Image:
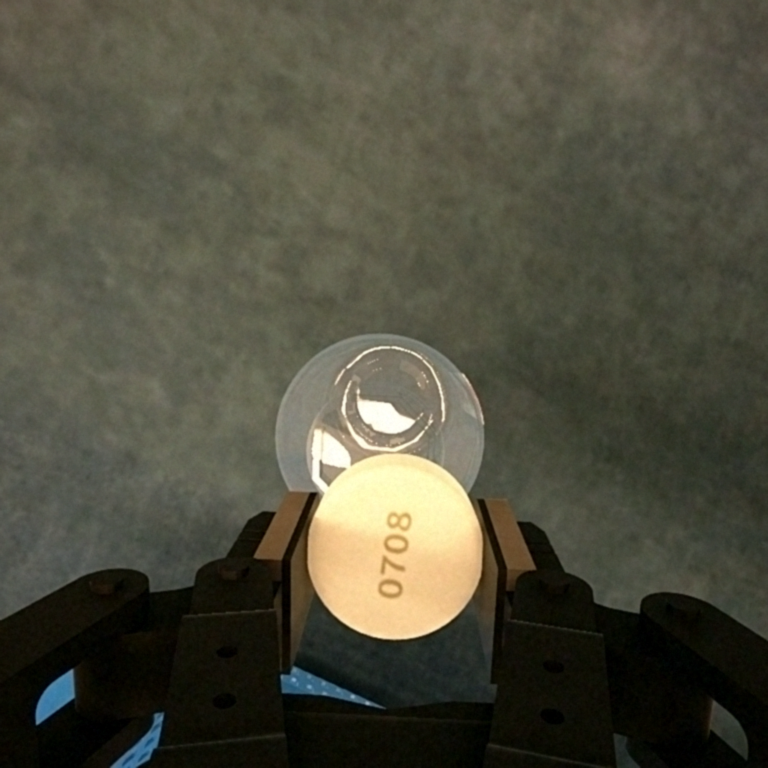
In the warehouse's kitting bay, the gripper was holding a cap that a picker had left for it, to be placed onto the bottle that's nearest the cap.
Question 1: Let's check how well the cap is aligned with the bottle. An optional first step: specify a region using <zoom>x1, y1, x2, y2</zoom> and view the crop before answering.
<zoom>170, 280, 550, 660</zoom>
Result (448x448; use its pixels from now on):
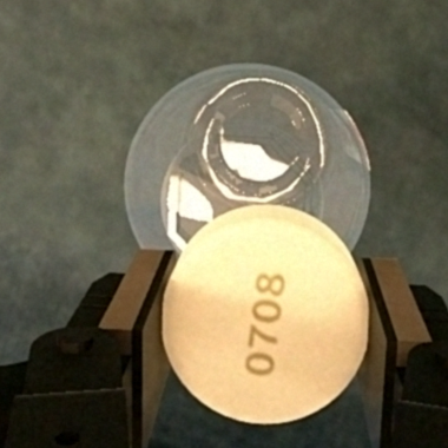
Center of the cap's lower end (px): (265, 296)
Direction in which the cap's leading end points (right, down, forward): [0.03, -0.07, 1.00]
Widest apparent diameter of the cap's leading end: 189 px
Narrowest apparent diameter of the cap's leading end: 184 px
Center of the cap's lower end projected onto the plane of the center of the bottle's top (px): (266, 286)

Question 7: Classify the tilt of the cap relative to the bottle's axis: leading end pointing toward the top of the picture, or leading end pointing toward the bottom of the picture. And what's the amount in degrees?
Up, 1°

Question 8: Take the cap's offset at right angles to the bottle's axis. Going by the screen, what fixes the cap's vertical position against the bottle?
Bring it higher

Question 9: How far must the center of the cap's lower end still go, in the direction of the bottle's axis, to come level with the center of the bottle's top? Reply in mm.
Hard to tell when looking along the axis: roughly 0 to 13 mm. A look from the side would help.
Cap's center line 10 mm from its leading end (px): (265, 312)
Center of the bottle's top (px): (240, 209)
